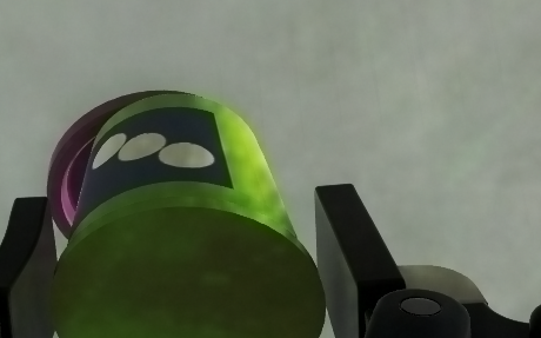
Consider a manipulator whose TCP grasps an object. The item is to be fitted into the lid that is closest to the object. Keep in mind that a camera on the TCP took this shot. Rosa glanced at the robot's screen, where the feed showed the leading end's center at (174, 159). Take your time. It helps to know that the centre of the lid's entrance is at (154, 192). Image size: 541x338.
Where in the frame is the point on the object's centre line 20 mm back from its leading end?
(174, 216)

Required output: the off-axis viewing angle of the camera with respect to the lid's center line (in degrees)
39

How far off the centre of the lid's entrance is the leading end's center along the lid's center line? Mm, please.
2 mm

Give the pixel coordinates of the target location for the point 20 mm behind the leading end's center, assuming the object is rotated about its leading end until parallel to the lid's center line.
(183, 218)

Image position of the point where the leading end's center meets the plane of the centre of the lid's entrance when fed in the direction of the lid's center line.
(173, 153)

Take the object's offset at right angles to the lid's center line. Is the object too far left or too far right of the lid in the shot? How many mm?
Right, 6 mm

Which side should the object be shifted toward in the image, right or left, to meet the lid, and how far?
Left, 6 mm

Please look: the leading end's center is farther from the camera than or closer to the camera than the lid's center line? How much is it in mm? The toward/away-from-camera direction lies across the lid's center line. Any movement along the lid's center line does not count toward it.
10 mm closer

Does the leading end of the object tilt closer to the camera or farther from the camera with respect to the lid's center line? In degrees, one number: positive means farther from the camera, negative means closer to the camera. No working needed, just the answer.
2

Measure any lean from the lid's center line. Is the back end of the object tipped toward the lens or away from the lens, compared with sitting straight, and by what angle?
Toward the lens, 2°
